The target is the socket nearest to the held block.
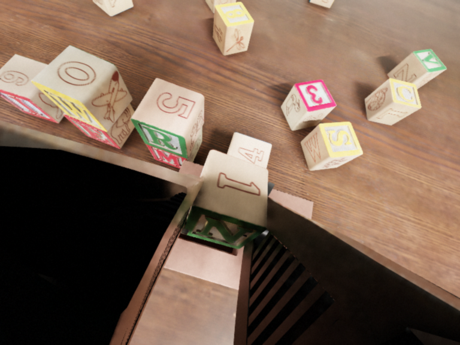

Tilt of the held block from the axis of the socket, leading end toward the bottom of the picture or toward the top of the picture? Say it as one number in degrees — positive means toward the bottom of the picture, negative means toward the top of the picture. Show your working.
Leading end at (216, 213)
20 mm back along its center line: (229, 195)
If it were straight, that would be at (220, 208)
The difference has a component of 13.5 px toward the top of the picture
At about 2.27 px/mm, that's 13.5 / 2.27 = 5.9 mm
Its top leans asin(5.9 / 20) = 17° that way, so its leading end points toward the bottom of the picture
Answer: 17
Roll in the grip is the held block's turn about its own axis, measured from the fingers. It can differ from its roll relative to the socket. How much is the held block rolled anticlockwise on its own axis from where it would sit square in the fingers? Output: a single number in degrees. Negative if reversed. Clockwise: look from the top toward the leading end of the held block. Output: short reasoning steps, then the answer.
Across its leading end, its midline runs from (190, 205) to (242, 221)
Square in the fingers, that would run from (190, 204) to (242, 223)
So it's rolled about 3° anticlockwise
Answer: 3
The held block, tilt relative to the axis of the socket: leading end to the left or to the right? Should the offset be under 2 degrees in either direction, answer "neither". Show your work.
Leading end at (216, 213)
20 mm back along its center line: (229, 195)
If it were straight, that would be at (220, 208)
The difference has a component of 9.1 px to the right
At about 2.26 px/mm, that's 9.1 / 2.26 = 4.0 mm
Its top leans asin(4.0 / 20) = 12° that way, so its leading end points to the left
Answer: Left
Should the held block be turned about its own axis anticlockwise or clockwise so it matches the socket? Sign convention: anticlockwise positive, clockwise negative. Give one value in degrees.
-3
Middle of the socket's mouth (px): (216, 214)
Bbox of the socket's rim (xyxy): [174, 176, 252, 256]
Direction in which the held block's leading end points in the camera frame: [-0.33, 0.57, 0.75]
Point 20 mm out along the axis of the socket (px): (219, 209)
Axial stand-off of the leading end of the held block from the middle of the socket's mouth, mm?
Can't tell exactly from nearly end-on: probably 1 to 13 mm. A look from the side would settle it.
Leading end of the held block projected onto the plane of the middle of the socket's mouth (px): (215, 215)
